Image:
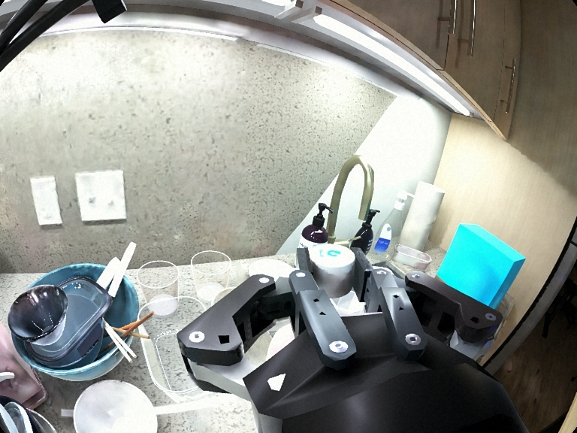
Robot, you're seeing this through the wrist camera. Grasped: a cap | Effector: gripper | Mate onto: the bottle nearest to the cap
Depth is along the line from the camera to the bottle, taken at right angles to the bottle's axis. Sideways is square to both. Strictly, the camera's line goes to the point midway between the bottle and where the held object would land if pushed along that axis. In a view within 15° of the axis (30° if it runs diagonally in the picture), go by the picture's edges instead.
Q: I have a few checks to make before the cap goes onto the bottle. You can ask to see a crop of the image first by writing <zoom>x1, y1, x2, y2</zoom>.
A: <zoom>260, 220, 400, 360</zoom>
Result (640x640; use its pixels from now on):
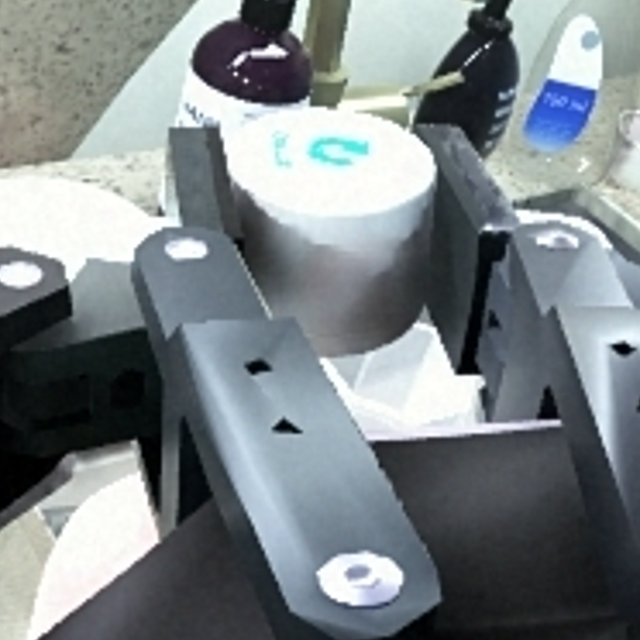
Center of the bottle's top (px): [399, 365]
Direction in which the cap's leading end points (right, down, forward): [-0.02, 0.93, 0.36]

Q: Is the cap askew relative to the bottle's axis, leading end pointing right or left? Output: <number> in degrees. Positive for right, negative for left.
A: 9

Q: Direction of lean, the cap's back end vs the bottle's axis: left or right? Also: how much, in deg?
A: Left, 9°
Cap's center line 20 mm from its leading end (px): [329, 175]
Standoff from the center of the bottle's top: 14.2 mm
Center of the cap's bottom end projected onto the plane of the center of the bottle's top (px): [291, 359]

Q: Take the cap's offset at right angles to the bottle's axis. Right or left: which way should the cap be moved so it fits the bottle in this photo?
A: right

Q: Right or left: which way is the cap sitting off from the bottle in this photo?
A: left
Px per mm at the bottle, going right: 6.2

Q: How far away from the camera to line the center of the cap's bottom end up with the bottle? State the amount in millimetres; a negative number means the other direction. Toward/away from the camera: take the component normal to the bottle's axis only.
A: 7.9

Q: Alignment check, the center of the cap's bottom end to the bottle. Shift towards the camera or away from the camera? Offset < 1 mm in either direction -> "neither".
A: Away
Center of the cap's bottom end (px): [315, 290]
